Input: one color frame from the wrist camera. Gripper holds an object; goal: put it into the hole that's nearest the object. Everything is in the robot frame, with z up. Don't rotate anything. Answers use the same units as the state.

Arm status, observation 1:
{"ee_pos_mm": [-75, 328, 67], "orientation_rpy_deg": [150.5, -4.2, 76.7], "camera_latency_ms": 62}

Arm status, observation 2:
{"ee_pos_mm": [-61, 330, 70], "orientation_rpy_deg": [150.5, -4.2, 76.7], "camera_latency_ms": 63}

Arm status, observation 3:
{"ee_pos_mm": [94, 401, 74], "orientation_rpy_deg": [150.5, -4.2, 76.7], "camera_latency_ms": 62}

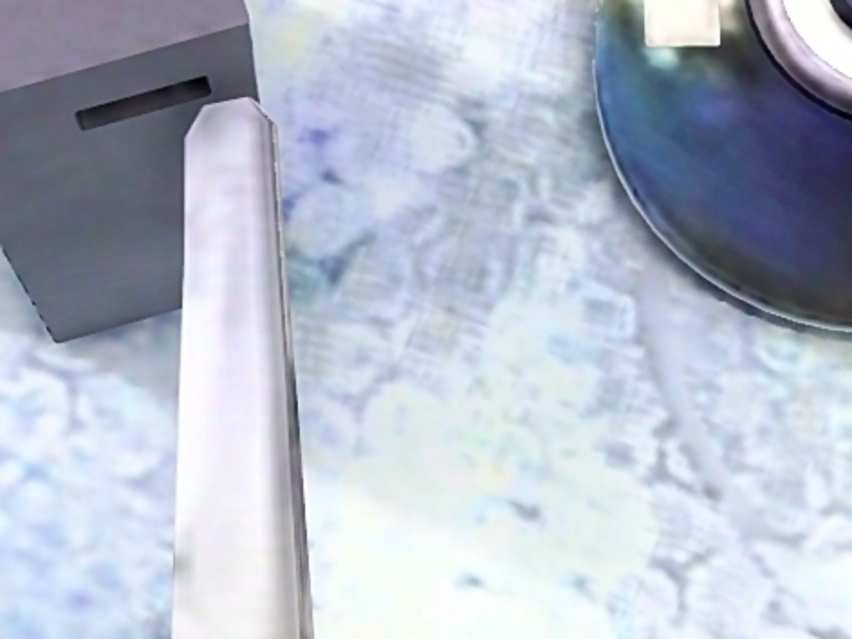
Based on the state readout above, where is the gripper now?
[94, 401, 74]
